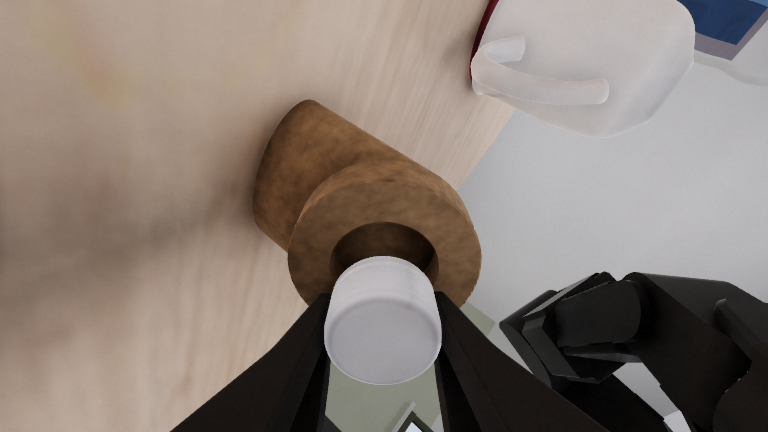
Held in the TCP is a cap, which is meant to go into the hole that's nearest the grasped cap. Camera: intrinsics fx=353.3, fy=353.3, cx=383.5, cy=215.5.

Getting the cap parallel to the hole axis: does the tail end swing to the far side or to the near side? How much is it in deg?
5.9° to the far side

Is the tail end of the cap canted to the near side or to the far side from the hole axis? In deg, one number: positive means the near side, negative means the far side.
+5.9

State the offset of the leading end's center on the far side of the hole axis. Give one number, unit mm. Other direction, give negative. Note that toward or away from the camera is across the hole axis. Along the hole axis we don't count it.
+8.9

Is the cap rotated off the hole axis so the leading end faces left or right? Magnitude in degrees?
0.7° left
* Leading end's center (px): x=383, y=296
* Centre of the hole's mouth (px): x=384, y=269
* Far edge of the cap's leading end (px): x=382, y=334
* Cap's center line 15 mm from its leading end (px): x=383, y=327
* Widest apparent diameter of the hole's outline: 109 px
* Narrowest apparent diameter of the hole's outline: 88 px
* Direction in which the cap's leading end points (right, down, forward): [0.00, -0.39, 0.92]
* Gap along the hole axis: 2.5 mm
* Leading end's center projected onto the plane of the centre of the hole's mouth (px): x=383, y=291
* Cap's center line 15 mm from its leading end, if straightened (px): x=382, y=331
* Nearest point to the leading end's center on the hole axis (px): x=384, y=274
